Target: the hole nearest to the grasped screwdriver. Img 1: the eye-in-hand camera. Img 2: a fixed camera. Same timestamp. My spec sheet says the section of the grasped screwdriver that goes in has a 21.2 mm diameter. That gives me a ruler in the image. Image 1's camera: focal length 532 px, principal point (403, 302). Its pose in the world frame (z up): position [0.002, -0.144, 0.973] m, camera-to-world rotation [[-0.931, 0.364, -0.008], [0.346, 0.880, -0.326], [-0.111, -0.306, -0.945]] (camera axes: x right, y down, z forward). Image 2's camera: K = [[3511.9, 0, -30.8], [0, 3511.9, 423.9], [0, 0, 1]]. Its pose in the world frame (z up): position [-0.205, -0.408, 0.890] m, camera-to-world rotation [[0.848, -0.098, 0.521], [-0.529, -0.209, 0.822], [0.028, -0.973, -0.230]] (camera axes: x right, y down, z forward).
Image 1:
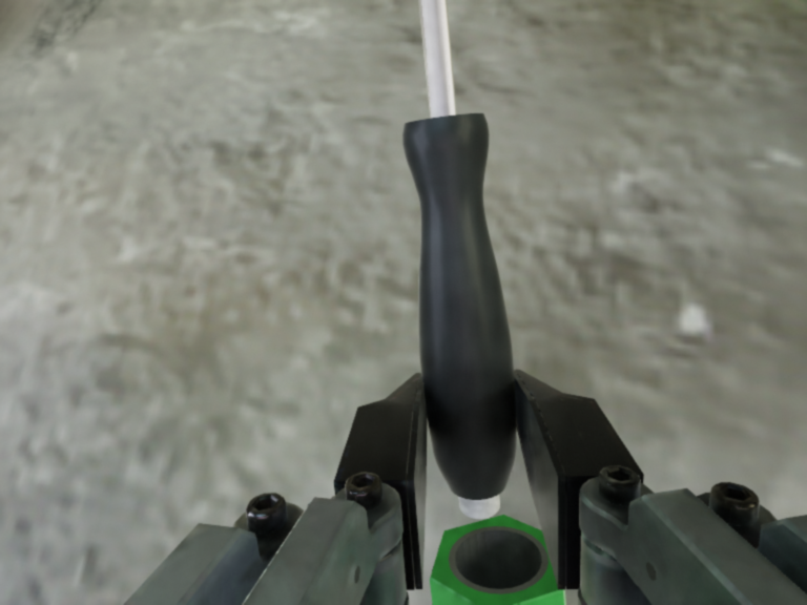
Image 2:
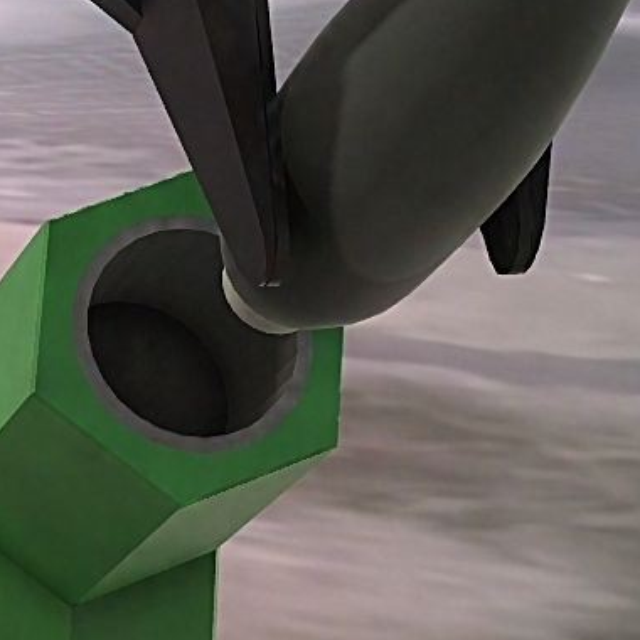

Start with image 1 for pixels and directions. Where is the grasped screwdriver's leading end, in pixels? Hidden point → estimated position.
(479, 507)
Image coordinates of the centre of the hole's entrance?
(497, 557)
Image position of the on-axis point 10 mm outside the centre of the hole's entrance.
(494, 523)
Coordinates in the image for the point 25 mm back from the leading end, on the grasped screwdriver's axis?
(471, 420)
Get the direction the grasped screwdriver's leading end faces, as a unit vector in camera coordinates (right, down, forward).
[0.12, 0.96, 0.26]
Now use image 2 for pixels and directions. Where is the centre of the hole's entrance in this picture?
(193, 332)
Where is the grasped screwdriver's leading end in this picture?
(270, 287)
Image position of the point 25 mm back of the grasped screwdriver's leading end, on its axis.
(356, 184)
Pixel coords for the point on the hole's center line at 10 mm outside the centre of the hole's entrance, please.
(223, 299)
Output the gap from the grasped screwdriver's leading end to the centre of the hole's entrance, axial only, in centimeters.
1.47
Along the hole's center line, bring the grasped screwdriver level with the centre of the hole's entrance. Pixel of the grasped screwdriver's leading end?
(224, 335)
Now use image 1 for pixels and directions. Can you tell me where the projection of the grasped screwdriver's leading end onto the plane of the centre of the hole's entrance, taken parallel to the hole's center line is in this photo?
(484, 556)
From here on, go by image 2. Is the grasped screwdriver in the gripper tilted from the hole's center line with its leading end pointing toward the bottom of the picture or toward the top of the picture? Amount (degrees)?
3° down
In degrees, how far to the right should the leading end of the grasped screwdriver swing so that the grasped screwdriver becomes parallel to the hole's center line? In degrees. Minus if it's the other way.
0
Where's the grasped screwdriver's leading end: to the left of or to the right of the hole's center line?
Right
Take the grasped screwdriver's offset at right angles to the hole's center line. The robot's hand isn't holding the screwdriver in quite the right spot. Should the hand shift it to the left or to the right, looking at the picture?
It should shift it to the left.
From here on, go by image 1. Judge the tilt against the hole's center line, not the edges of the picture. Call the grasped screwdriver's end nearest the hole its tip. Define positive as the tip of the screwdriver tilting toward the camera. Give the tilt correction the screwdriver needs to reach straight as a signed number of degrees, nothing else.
3
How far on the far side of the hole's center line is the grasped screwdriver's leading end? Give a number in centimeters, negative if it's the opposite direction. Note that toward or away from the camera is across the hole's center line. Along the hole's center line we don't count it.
0.03
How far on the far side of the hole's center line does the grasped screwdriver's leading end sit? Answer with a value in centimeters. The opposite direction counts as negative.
0.03
